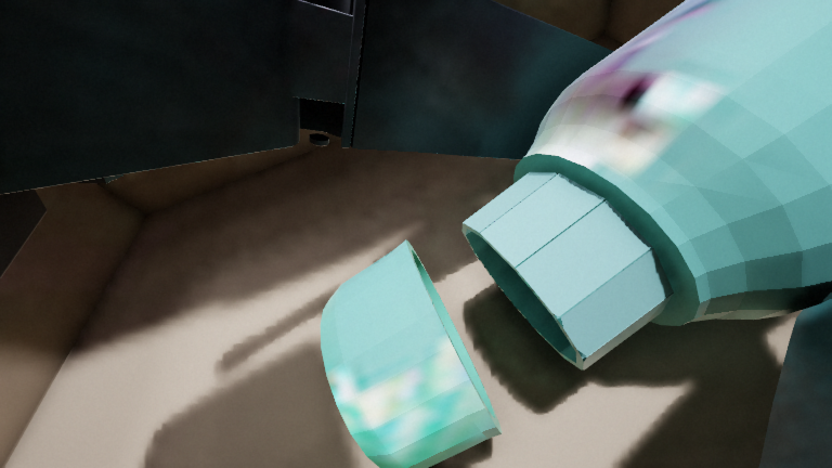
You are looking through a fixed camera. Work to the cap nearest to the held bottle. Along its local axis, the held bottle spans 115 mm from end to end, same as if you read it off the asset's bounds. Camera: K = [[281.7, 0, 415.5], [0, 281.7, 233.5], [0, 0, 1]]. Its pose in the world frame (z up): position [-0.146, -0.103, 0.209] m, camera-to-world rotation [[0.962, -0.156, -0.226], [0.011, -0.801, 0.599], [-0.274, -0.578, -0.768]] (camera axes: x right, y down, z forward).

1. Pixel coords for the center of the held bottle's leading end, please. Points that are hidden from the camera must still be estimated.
(513, 290)
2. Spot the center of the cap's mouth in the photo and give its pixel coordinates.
(450, 324)
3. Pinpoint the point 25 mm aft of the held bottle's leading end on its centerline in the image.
(613, 216)
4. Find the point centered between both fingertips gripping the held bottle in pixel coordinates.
(705, 160)
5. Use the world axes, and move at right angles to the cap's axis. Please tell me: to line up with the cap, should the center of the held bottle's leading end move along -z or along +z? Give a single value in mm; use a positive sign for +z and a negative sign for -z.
-2.6
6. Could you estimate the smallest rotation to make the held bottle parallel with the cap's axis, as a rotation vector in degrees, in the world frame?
[-2, 6, -8]
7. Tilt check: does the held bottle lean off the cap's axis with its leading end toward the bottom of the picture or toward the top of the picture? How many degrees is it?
9.3° down
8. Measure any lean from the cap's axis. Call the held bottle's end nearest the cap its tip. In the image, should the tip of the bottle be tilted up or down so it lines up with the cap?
up
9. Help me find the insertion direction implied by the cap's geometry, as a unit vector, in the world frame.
[-0.93, -0.37, -0.03]
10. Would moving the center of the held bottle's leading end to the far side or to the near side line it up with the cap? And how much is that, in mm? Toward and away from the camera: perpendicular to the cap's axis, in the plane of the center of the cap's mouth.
Unclear from this view: probably between 8.0 mm to the near side and 11.0 mm to the far side. A closer look or another angle would help.
